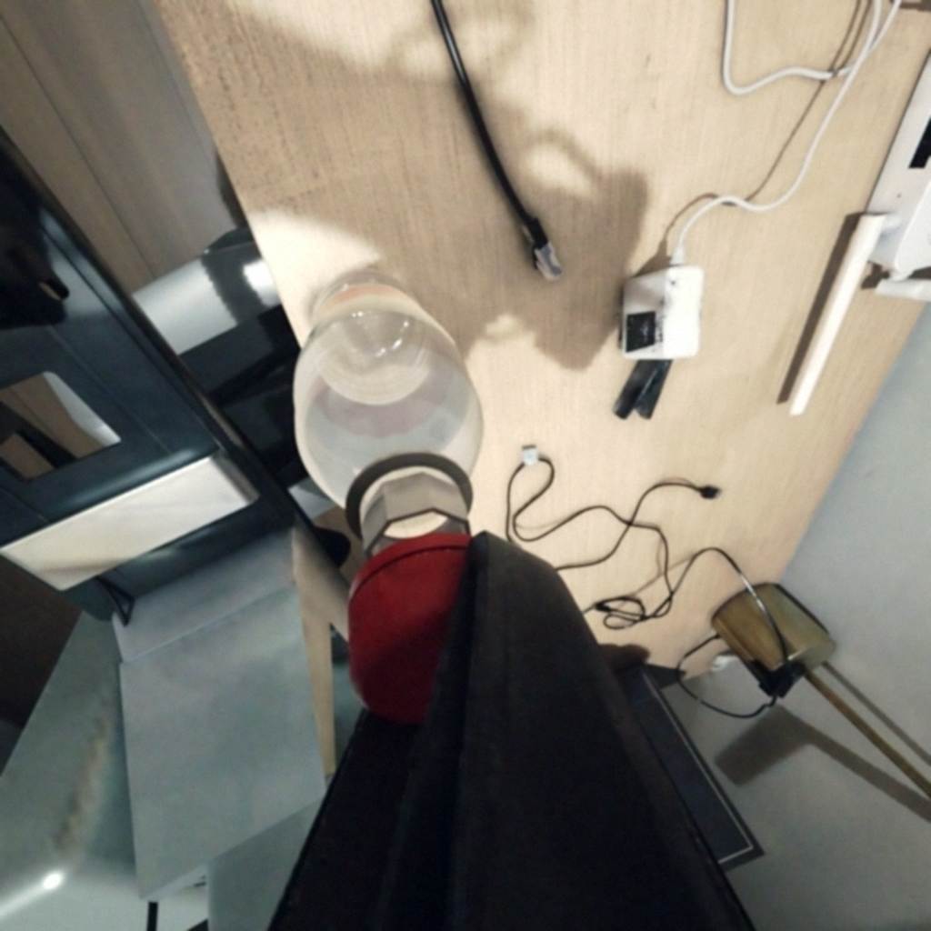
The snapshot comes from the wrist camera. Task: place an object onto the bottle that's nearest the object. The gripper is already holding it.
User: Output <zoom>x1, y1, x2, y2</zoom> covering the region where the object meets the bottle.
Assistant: <zoom>320, 430, 580, 690</zoom>
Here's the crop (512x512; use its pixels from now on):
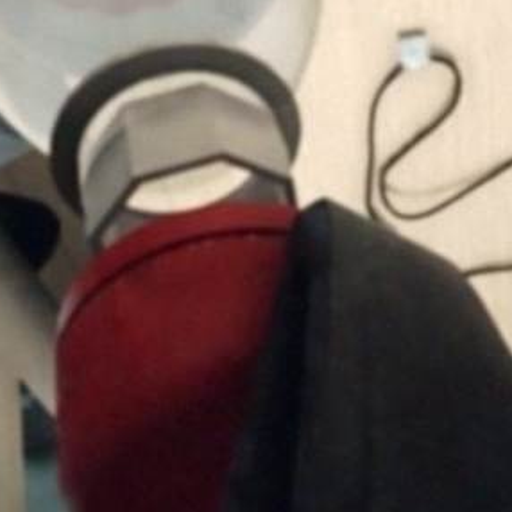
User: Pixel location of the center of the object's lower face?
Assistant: (221, 320)
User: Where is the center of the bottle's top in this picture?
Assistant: (202, 238)
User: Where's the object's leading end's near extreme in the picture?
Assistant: (194, 207)
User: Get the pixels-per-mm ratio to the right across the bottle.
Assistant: 8.8
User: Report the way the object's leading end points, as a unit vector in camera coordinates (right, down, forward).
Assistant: [-0.22, -0.53, 0.82]
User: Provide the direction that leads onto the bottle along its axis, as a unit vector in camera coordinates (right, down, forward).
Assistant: [-0.26, -0.55, 0.79]
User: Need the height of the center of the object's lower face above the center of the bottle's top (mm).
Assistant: 15
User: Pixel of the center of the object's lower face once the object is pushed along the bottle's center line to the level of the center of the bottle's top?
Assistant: (196, 215)
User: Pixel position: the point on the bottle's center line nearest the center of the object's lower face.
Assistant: (227, 343)
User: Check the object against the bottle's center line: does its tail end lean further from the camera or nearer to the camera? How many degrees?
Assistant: 2 degrees nearer
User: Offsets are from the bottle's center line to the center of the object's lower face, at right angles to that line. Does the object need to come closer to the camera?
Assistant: No.
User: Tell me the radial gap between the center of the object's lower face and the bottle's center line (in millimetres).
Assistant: 4
